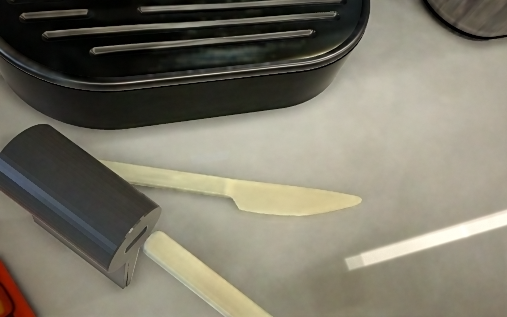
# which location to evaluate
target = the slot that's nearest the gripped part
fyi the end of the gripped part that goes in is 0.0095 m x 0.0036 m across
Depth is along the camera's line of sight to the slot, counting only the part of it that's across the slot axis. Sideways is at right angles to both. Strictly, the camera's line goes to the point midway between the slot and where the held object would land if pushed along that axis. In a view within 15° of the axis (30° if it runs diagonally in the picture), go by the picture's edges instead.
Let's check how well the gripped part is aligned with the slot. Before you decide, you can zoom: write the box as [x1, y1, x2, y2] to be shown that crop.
[100, 177, 240, 317]
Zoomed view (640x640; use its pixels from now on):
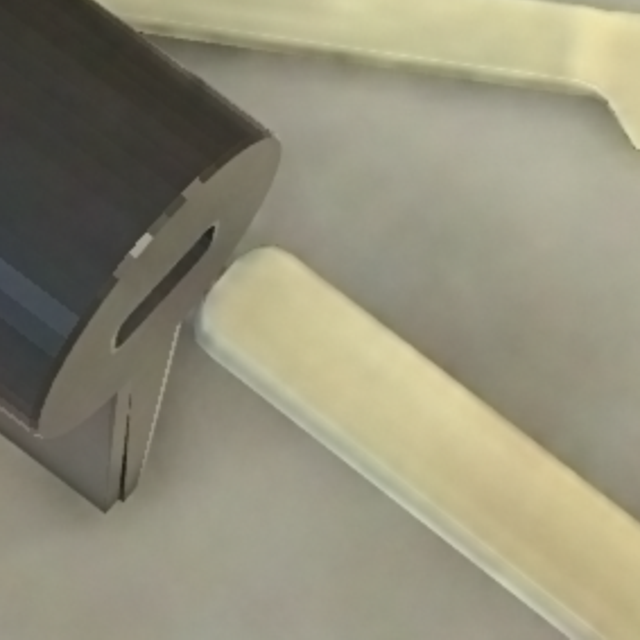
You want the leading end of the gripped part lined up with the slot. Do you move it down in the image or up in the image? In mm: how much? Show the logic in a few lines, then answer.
Leading end at (220, 279), slot at (165, 286)
Gap along the axis ≈ 3.3 mm
Pushed straight in, it lands at (185, 253)
Its miss has a component of 38.0 px up in the image
Scale that way ≈ 14.01 px/mm
Offset = 38.0 / 14.01 = 2.7 mm
So: 2.7 mm down
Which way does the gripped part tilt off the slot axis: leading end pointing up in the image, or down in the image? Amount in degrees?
1 degree up
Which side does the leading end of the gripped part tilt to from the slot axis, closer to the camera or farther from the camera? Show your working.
If it were straight, the gripped part would be seen about 79° from end-on
It's seen about 85° from end-on
Its rear end leans 85 - 79 = 6° farther from the camera, so its leading end points closer to the camera
So: closer
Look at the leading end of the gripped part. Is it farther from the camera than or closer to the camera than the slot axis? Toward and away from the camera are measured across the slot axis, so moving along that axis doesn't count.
closer
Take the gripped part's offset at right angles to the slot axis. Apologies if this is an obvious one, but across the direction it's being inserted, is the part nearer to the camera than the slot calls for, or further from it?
nearer
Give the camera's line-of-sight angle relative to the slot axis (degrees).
78
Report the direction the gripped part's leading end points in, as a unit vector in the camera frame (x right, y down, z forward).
[-0.79, -0.61, 0.02]
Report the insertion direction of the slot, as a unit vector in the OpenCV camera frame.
[-0.82, -0.57, 0.10]
